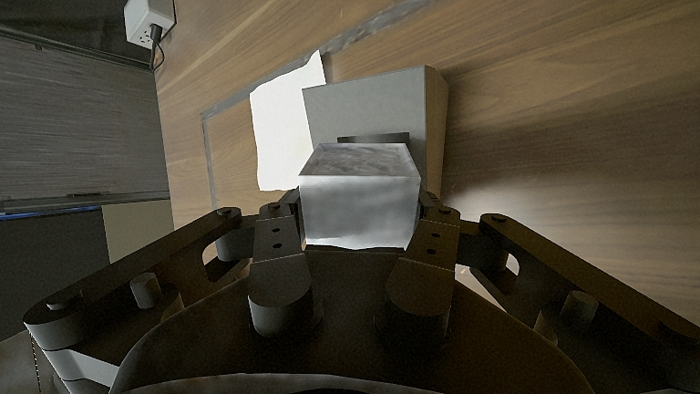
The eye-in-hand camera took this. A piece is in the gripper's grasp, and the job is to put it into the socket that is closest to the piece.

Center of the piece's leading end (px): (361,180)
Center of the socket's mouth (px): (374,170)
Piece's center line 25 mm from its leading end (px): (359,199)
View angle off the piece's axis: 25°
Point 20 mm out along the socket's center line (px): (363,179)
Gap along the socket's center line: 24.7 mm
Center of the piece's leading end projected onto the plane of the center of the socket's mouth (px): (374,169)
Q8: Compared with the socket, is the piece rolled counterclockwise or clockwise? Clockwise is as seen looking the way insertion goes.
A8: Clockwise
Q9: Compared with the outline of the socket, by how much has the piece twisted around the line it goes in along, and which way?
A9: Clockwise, 9°.
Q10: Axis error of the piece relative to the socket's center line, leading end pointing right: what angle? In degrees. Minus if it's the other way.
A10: -22
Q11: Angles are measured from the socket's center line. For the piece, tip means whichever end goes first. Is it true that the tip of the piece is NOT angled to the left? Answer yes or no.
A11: no
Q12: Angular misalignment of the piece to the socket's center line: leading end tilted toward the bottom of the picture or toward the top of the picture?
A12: Up
